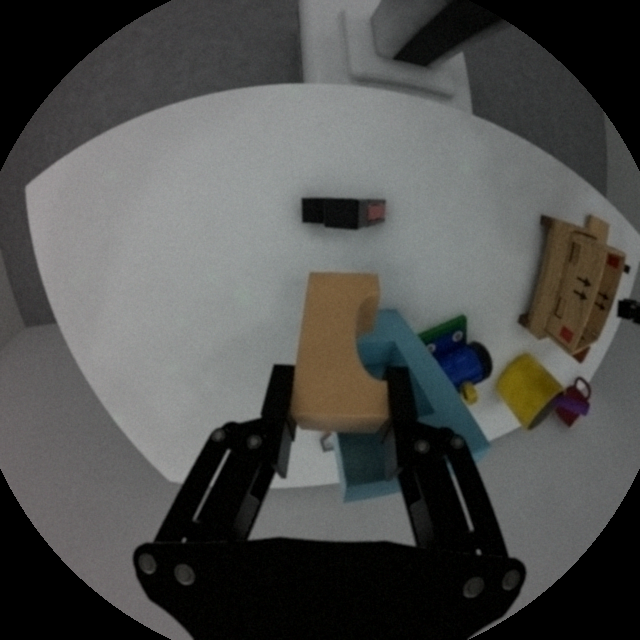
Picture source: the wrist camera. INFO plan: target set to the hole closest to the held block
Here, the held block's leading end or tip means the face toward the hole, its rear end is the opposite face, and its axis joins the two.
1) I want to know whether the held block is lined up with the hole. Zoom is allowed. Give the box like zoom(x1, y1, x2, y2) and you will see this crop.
zoom(140, 230, 460, 550)
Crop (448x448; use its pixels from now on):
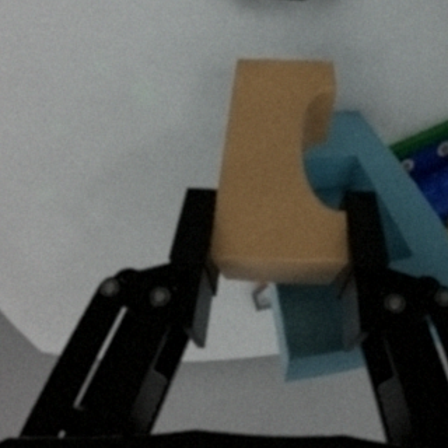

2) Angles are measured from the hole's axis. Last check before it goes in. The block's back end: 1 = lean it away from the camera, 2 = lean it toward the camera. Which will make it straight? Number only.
1

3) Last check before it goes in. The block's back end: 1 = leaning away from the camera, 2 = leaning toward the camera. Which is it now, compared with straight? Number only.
2

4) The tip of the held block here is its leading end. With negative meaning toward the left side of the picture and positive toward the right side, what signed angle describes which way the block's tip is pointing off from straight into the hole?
-3°

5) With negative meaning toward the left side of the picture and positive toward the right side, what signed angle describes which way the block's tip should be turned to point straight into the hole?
+3°

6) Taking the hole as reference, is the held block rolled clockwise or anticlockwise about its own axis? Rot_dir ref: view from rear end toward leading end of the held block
clockwise

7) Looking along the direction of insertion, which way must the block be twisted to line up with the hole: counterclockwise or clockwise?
counterclockwise

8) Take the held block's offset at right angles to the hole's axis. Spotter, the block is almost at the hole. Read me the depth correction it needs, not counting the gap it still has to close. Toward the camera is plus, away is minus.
-15 mm

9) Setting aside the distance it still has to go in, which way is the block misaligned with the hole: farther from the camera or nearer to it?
Nearer

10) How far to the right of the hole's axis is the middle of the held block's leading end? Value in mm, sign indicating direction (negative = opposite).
-23
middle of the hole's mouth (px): (345, 203)
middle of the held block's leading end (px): (281, 190)
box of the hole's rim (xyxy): [291, 155, 414, 273]
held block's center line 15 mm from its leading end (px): (282, 167)
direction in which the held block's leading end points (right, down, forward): [0.06, 0.59, 0.81]
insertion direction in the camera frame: [0.02, 0.87, 0.49]
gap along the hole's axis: 16 mm
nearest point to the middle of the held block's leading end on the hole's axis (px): (352, 170)
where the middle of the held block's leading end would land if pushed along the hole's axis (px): (279, 224)
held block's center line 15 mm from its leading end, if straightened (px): (282, 151)
